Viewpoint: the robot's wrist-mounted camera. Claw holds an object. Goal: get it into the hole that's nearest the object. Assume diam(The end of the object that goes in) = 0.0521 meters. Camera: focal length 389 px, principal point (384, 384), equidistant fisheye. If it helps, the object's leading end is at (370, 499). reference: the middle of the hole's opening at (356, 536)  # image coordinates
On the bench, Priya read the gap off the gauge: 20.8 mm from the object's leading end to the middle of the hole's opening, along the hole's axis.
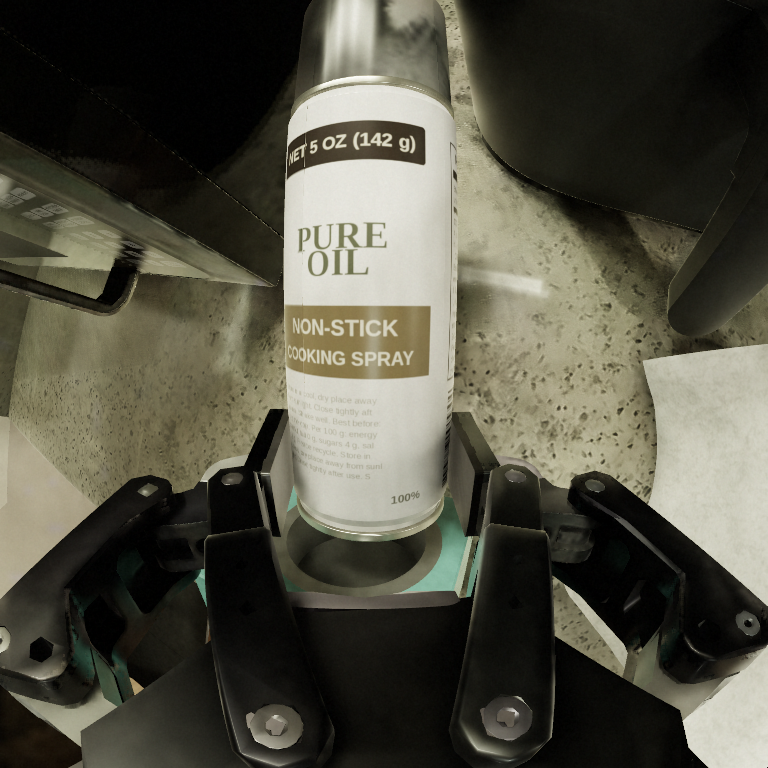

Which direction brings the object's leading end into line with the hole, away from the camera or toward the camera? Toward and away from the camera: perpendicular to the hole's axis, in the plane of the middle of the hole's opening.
away
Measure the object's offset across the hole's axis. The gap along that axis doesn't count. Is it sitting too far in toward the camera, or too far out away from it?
Too far in toward the camera
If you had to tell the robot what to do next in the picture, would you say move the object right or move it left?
I'd say move it left.
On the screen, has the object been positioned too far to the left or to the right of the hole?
It has been positioned too far to the right.
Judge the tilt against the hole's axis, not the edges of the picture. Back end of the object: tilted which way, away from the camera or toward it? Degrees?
Away from the camera, 6°
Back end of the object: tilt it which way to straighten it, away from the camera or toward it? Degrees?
Toward the camera, 6°
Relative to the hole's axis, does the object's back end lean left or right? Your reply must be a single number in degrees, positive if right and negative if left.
1
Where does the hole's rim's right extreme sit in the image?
(425, 533)
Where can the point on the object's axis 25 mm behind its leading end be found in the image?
(370, 433)
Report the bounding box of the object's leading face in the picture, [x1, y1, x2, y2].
[297, 468, 443, 542]
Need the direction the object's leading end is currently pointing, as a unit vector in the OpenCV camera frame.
[-0.01, 0.97, 0.23]
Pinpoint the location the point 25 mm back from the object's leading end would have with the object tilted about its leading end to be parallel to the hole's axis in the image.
(369, 436)
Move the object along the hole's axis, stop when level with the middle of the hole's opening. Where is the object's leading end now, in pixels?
(371, 543)
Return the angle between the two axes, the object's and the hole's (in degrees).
6°
